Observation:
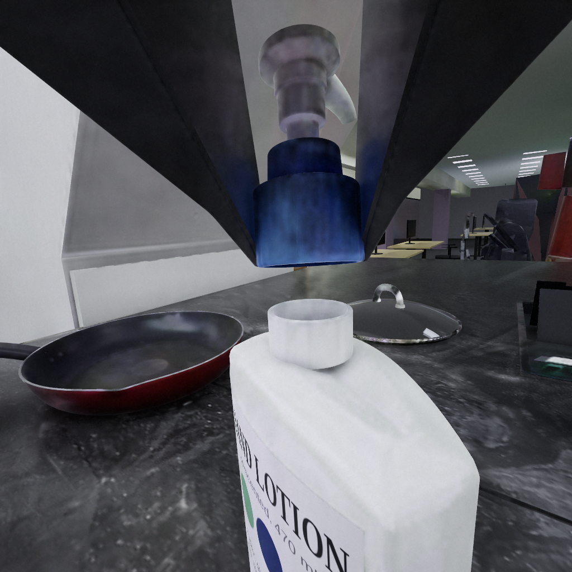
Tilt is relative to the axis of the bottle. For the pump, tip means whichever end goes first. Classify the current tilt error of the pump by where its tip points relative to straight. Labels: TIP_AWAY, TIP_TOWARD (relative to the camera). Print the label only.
TIP_TOWARD
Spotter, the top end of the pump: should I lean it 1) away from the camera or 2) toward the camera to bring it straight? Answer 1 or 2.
2
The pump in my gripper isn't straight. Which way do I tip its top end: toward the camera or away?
Toward the camera.
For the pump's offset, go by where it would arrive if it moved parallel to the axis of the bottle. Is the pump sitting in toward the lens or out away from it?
in
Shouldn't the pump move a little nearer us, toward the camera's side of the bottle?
No
